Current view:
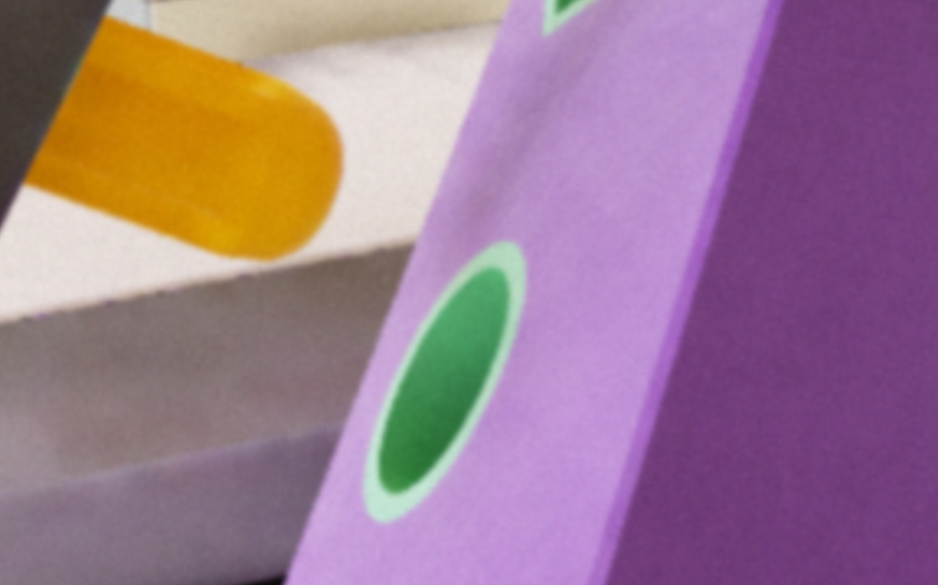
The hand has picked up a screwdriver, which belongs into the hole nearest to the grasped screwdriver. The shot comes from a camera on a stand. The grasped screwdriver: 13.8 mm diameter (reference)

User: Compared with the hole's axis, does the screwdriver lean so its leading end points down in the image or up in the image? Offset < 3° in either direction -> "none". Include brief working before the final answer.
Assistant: Leading end at (326, 195)
10 mm back along its center line: (202, 150)
If it were straight, that would be at (209, 133)
The difference has a component of 18.2 px down in the image
At about 13.6 px/mm, that's 18.2 / 13.6 = 1.3 mm
Its rear end leans asin(1.3 / 10) = 7° that way, so its leading end points up in the image
Final answer: Up
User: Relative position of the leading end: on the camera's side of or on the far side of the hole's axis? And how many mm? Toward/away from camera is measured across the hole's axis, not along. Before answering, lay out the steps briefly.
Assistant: Leading end at (326, 195), hole at (441, 378)
Gap along the axis ≈ 11.5 mm
Pushed straight in, it lands at (458, 264)
Its miss has a component of 37.4 px away from the camera
Scale that way ≈ 4.08 px/mm
Offset = 37.4 / 4.08 = 9.2 mm
Final answer: Far side, 9.2 mm
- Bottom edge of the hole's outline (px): (384, 490)
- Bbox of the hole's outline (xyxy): [378, 267, 509, 494]
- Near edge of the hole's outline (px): (476, 401)
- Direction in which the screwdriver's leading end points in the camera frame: [0.91, 0.34, 0.22]
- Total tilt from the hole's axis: 8°
